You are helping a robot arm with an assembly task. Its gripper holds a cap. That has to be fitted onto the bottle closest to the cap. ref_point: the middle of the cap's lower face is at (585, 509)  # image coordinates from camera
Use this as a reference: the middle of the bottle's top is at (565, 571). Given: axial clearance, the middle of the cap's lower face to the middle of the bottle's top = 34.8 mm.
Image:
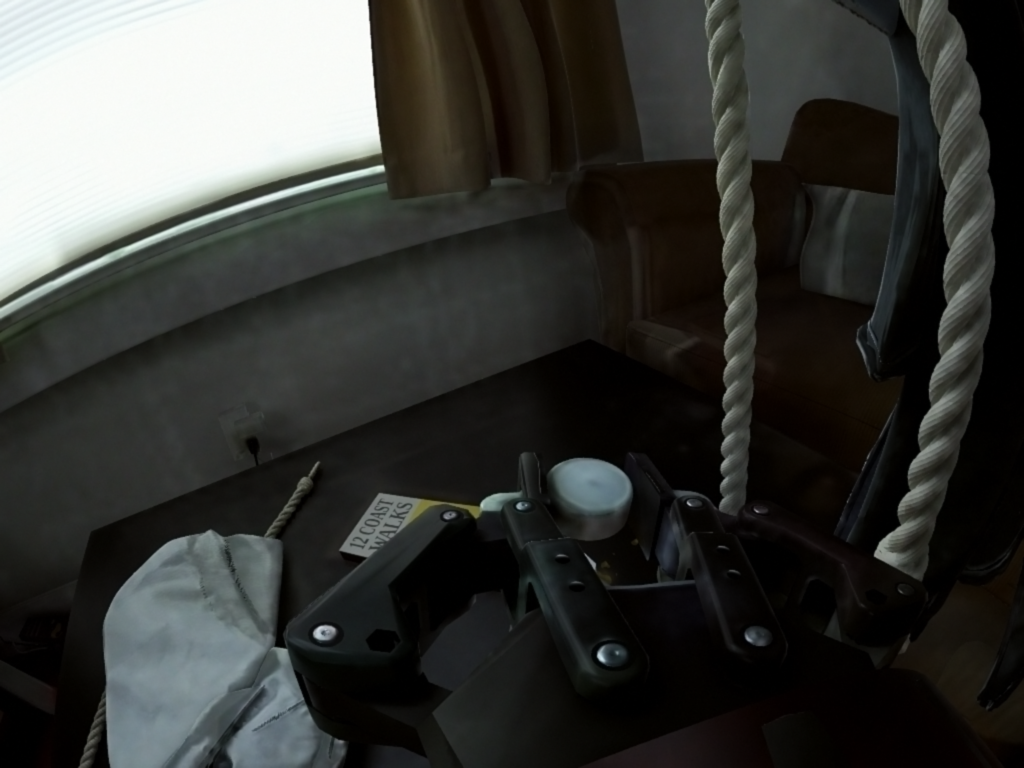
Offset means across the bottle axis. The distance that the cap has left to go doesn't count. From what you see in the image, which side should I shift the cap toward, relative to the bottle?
The left

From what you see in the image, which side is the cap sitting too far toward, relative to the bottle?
The right
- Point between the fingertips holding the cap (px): (581, 477)
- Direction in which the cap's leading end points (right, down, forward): [-0.03, 0.87, 0.49]
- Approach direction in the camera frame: [0.13, 0.87, 0.48]
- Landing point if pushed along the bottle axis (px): (588, 572)
